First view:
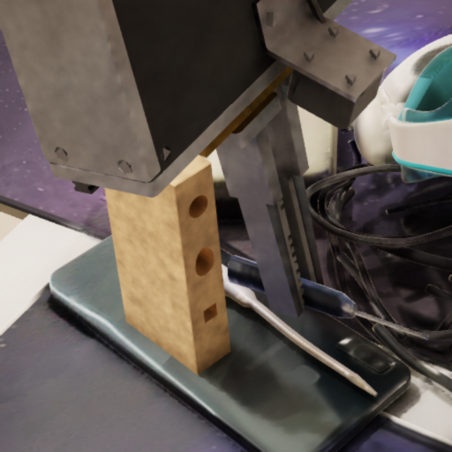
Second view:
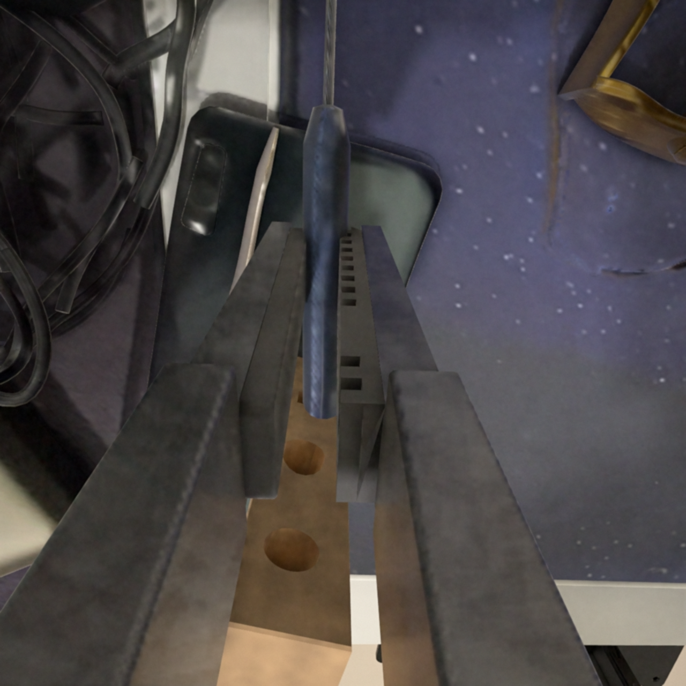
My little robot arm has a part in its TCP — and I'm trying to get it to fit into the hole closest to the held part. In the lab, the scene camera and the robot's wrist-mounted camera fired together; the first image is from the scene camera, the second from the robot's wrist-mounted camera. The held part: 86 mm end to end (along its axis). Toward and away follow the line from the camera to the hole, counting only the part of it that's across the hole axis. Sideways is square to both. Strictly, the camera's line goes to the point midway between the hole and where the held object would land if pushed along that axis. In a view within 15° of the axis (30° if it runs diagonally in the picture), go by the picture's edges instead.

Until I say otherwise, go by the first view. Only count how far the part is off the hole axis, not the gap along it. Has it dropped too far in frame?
No
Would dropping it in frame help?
Yes
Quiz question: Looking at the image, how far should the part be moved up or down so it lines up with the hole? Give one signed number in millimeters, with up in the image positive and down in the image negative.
-4 mm
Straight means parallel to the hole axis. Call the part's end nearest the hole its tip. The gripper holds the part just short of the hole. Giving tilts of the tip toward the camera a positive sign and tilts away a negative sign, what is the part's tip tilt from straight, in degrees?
+7°
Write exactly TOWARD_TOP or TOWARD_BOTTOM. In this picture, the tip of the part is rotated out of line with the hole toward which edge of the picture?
TOWARD_BOTTOM
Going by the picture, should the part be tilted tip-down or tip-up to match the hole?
tip-up
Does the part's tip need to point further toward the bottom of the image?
No
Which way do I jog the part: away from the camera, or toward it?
away
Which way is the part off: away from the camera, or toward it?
toward
